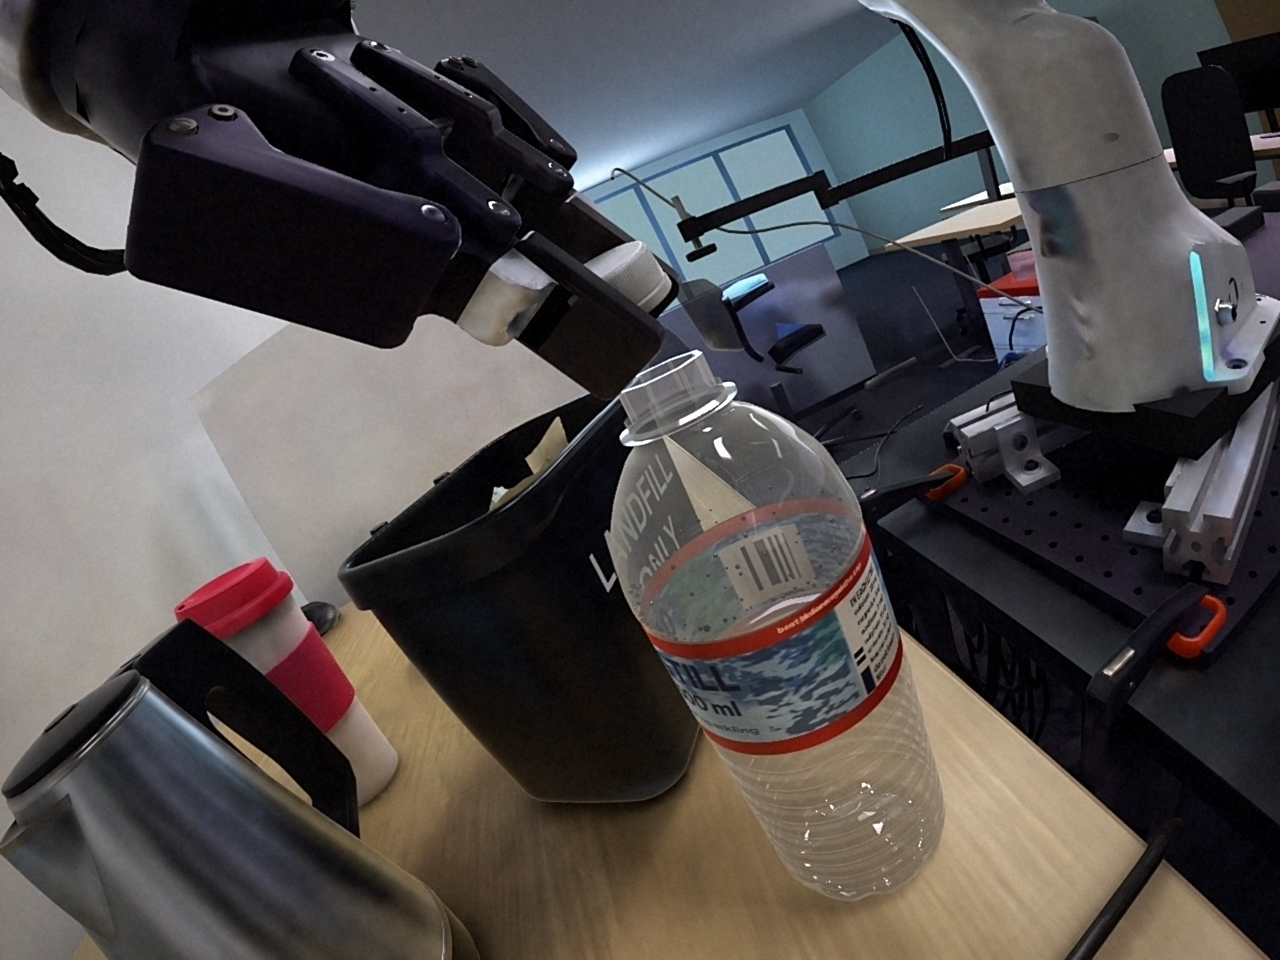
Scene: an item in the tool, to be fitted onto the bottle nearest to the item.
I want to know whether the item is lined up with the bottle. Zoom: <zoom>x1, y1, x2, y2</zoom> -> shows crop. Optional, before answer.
<zoom>510, 230, 730, 450</zoom>
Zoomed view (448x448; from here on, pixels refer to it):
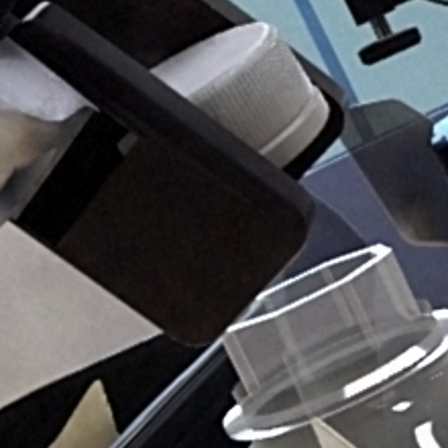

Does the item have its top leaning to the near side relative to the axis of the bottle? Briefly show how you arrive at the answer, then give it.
If it were straight, the item would be seen about 89° from end-on
It's seen about 74° from end-on
Its top leans 89 - 74 = 15° to the near side, so its bottom points to the far side
So: Yes

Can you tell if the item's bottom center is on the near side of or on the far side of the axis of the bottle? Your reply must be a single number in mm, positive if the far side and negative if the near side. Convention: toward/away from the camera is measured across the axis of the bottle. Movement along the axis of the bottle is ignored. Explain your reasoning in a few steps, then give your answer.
Bottom at (222, 166), bottle at (301, 287)
Gap along the axis ≈ 16.6 mm
Pushed straight on, it lands at (283, 290)
Its miss has a component of 5.3 px to the far side
Scale that way ≈ 1.1 px/mm
Offset = 5.3 / 1.1 = 4.8 mm
So: 4.8

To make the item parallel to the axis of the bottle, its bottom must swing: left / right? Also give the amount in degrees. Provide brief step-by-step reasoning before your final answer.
Bottom at (222, 166)
10 mm back along its center line: (179, 96)
If it were straight, that would be at (185, 91)
The difference has a component of 7.1 px left
At about 8.58 px/mm, that's 7.1 / 8.58 = 0.8 mm
Its top leans asin(0.8 / 10) = 5° that way, so its bottom points right
So: Left, 5 degrees

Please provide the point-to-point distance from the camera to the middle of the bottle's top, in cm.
14.5 cm

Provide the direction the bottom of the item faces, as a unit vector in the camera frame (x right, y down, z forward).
[0.49, 0.72, 0.50]
